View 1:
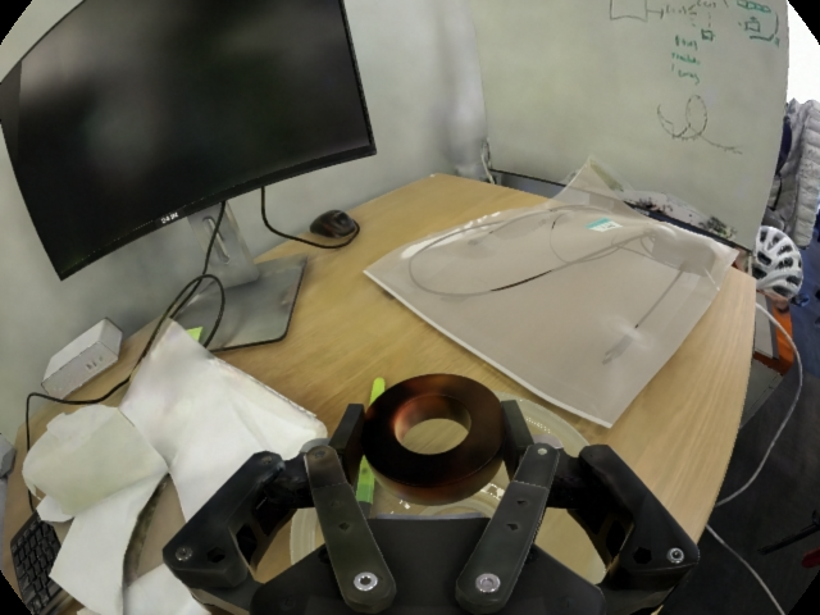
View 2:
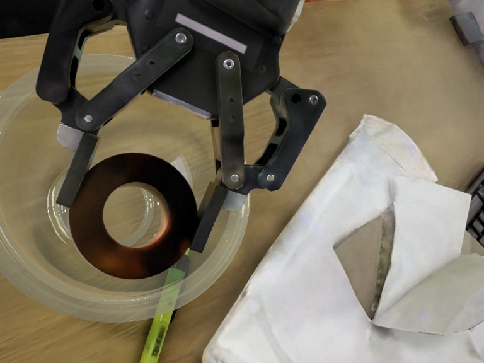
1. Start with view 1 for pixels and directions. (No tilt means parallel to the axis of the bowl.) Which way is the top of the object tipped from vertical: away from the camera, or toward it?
away

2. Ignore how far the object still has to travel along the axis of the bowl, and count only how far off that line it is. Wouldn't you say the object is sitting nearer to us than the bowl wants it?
No
